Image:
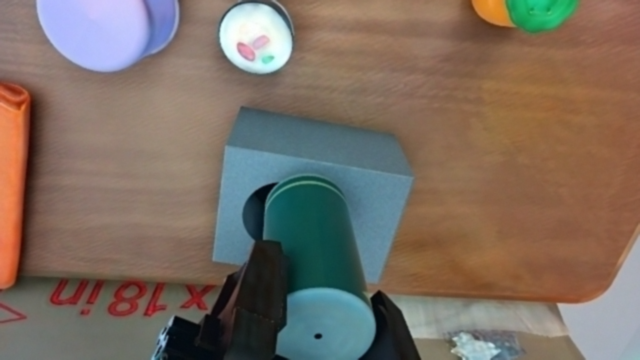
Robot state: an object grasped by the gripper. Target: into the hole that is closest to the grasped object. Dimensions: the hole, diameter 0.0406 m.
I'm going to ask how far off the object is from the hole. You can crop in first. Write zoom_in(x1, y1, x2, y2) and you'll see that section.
zoom_in(180, 30, 510, 360)
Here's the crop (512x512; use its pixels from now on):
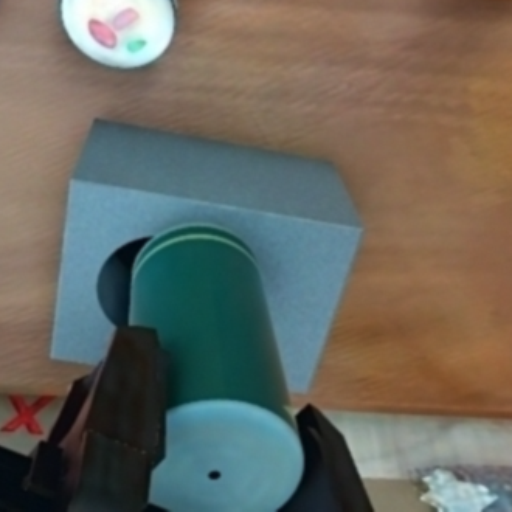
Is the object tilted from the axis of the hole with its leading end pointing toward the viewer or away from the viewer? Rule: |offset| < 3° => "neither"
neither
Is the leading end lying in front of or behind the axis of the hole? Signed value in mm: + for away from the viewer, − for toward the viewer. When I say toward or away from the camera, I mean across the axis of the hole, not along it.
-7
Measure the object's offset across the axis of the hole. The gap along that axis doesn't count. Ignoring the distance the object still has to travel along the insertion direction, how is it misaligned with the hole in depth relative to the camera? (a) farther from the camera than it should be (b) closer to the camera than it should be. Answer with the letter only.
b
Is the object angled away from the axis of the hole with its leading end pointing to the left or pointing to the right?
Left
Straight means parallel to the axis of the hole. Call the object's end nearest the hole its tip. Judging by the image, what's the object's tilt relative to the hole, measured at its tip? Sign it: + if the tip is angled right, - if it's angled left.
-2°
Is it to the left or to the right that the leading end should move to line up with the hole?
Left
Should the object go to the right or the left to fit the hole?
It should go to the left.
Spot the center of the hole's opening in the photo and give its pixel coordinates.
(160, 291)
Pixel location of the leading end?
(196, 277)
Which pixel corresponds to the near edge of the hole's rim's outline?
(161, 236)
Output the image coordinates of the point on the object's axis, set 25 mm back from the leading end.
(200, 326)
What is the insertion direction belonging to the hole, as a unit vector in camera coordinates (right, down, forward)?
[-0.03, -0.47, 0.88]
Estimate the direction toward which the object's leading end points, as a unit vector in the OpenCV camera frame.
[-0.07, -0.49, 0.87]
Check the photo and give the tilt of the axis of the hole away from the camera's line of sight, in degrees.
33
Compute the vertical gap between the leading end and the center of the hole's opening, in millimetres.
2
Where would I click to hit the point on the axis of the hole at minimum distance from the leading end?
(159, 295)
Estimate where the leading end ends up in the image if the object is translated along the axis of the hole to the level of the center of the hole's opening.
(196, 273)
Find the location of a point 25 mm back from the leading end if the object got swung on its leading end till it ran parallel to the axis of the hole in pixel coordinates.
(196, 324)
